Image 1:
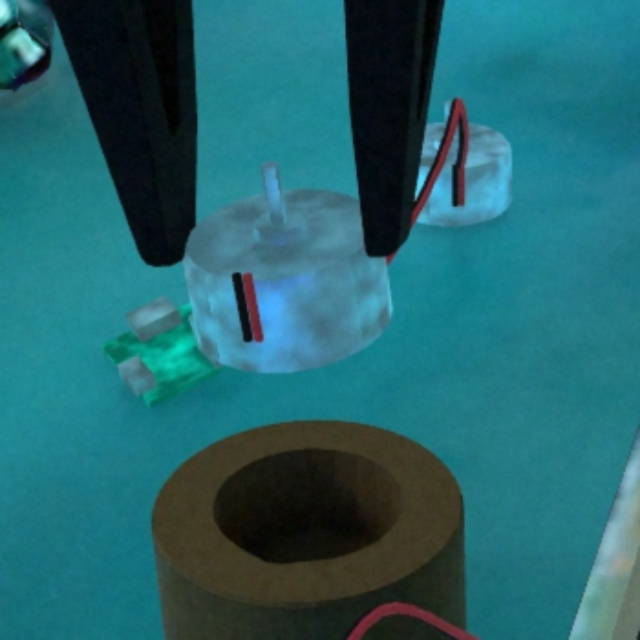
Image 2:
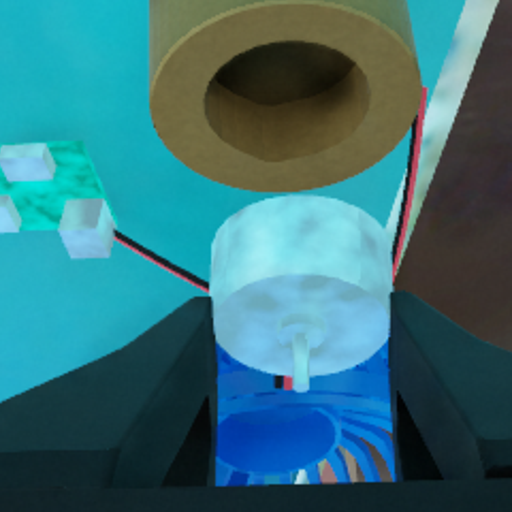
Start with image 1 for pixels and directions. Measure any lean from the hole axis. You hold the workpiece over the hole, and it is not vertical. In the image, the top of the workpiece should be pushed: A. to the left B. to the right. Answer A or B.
B
